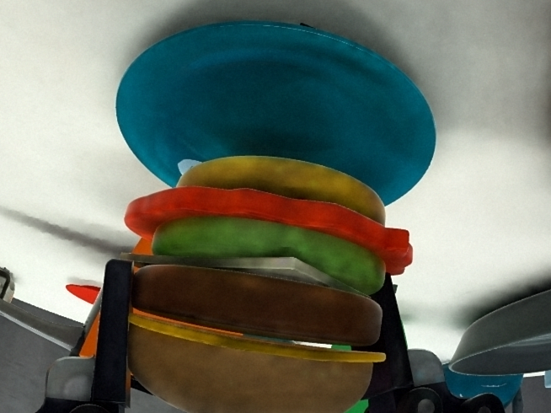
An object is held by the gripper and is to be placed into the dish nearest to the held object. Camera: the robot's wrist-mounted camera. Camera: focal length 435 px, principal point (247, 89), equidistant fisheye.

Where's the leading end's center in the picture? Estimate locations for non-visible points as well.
(280, 196)
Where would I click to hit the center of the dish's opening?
(270, 152)
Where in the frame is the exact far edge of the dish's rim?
(261, 216)
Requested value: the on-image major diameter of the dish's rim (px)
294 px
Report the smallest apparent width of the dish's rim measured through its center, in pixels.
174 px
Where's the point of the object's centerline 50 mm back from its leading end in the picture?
(252, 366)
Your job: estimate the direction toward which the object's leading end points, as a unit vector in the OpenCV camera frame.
[0.17, -0.82, 0.54]
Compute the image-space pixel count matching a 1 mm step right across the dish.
3.3
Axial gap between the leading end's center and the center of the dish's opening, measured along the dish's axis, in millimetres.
12.4 mm
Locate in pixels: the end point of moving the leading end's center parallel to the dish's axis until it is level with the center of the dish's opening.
(286, 161)
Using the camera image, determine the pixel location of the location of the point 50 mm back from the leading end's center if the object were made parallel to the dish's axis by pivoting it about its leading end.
(251, 365)
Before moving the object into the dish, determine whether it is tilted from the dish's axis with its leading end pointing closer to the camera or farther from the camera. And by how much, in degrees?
Closer, 9°
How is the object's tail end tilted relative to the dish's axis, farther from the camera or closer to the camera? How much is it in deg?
Farther, 9°
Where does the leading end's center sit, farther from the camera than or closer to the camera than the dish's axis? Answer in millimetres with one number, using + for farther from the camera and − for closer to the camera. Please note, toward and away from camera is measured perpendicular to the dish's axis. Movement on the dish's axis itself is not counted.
3.7
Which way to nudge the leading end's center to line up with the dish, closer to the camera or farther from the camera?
Closer
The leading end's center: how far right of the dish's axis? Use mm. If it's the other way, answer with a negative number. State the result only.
5.3
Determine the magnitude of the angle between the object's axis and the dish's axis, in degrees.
9°
